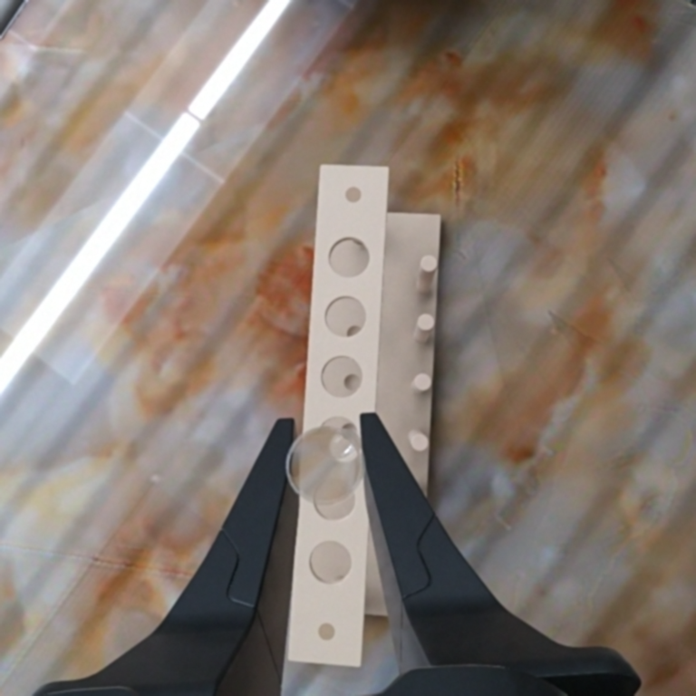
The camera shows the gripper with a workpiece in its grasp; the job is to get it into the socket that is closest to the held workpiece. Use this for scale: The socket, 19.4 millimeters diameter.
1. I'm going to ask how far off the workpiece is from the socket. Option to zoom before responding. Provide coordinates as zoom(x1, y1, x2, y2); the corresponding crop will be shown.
zoom(290, 410, 390, 510)
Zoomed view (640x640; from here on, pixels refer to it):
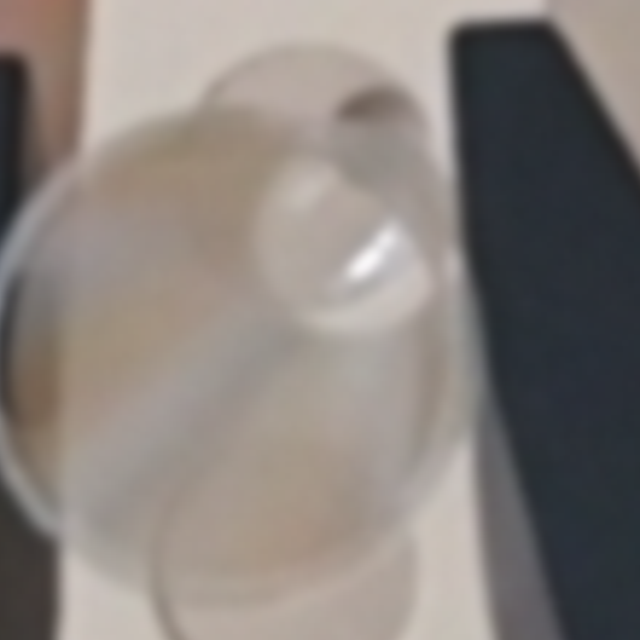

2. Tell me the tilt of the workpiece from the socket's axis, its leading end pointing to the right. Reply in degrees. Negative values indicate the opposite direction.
-2.9

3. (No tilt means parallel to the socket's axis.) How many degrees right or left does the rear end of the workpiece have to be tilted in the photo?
2.9° left.

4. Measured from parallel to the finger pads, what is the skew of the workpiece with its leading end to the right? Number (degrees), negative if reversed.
+0.6

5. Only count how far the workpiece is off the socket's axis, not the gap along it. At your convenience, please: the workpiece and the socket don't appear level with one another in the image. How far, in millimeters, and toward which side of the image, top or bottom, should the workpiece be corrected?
Toward the top, 4 mm

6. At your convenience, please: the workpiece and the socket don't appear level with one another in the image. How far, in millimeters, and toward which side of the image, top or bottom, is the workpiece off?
Toward the bottom, 4 mm

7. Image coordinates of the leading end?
[353, 233]

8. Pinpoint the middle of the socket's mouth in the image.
[310, 180]

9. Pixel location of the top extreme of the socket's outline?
[310, 46]

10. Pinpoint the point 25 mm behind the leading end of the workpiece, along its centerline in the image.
[344, 241]

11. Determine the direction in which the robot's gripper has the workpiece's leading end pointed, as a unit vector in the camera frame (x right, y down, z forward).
[0.02, 0.12, 0.99]

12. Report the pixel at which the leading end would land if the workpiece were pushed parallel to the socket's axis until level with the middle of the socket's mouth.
[355, 230]
